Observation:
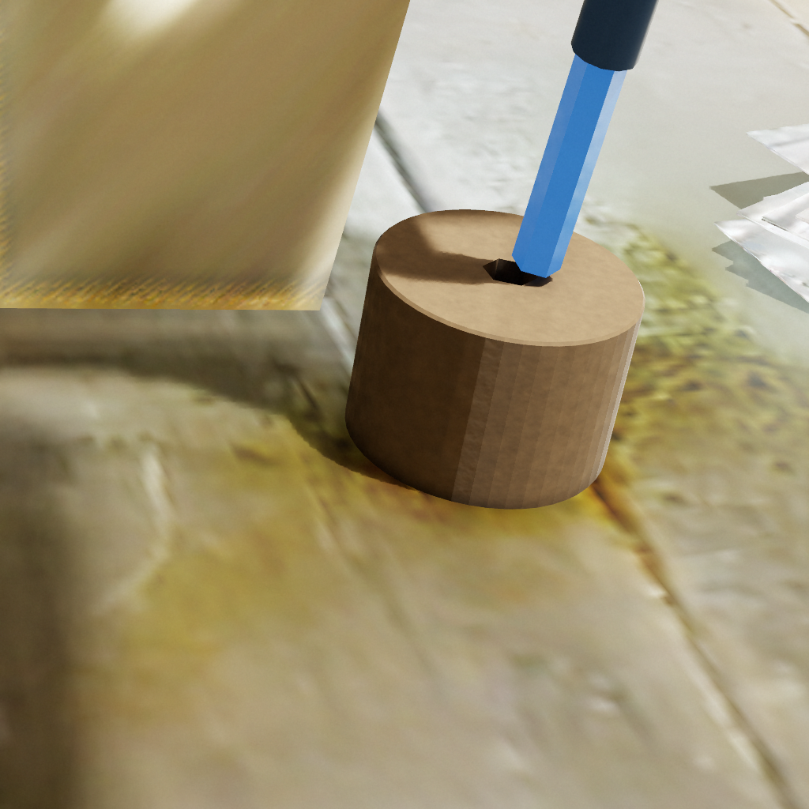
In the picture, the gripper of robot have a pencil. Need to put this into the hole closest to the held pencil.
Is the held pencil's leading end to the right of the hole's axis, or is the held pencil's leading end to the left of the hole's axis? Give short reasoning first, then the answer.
Bottom at [535, 262], hole at [510, 272]
Gap along the axis ≈ 2.8 mm
Pushed straight in, it lands at [532, 275]
Its miss has a component of 23.1 px to the right
Scale that way ≈ 5.38 px/mm
Offset = 23.1 / 5.38 = 4.3 mm
Answer: Right

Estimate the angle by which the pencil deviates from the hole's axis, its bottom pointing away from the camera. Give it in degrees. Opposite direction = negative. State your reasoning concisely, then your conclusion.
If it were straight, the pencil would be seen about 64° from end-on
It's seen about 57° from end-on
Its back end leans 64 - 57 = 7° nearer to the camera, so its bottom points further from the camera
Answer: 7

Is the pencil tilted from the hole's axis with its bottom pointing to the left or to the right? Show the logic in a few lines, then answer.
Bottom at [535, 262]
50 mm back along its center line: [612, 27]
If it were straight, that would be at [593, 6]
The difference has a component of 22.9 px to the right
At about 5.87 px/mm, that's 22.9 / 5.87 = 3.9 mm
Its back end leans asin(3.9 / 50) = 4° that way, so its bottom points to the left
Answer: Left

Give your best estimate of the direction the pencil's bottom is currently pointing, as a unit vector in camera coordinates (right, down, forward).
[-0.22, 0.75, 0.62]

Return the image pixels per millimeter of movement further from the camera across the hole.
2.4

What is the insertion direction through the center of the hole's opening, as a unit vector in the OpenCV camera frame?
[-0.16, 0.84, 0.52]
